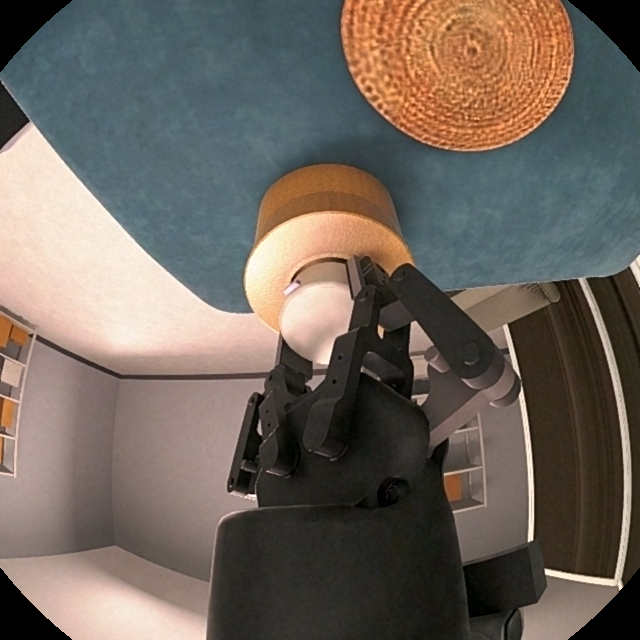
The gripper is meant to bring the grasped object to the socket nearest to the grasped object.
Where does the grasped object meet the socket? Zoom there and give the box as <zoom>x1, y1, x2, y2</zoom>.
<zoom>240, 190, 420, 370</zoom>
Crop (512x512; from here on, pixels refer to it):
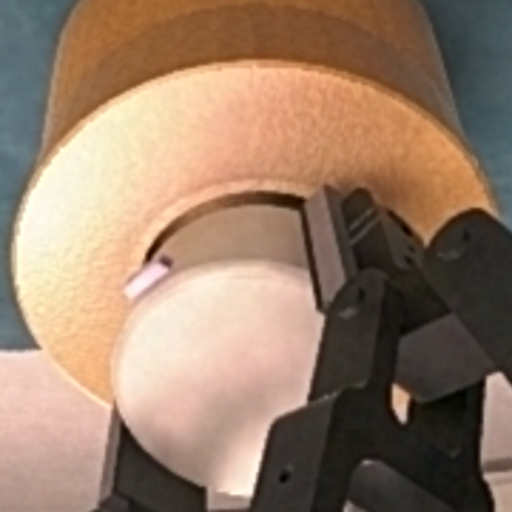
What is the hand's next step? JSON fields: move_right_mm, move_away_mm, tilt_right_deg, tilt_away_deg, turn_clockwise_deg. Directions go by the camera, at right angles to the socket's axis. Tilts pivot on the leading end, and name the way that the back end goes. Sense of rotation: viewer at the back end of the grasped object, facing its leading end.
{"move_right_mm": -0.6, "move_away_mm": 3.6, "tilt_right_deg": 6, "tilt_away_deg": 12, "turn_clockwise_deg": 0}
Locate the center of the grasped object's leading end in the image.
[262, 321]
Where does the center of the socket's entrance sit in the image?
[258, 291]
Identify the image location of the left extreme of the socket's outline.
[139, 296]
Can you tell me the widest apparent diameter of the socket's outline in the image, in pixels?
239 px
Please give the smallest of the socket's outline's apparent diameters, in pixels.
182 px
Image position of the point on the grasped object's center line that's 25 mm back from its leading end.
[251, 389]
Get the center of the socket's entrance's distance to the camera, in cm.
18.4 cm
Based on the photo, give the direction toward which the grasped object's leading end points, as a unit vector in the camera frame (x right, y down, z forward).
[0.12, -0.56, 0.82]
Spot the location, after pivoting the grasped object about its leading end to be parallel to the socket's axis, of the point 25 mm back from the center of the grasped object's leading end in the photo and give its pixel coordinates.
[265, 410]
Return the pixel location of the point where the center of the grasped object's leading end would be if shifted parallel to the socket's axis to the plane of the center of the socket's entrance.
[260, 279]
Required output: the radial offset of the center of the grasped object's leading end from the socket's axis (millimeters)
3.6 mm
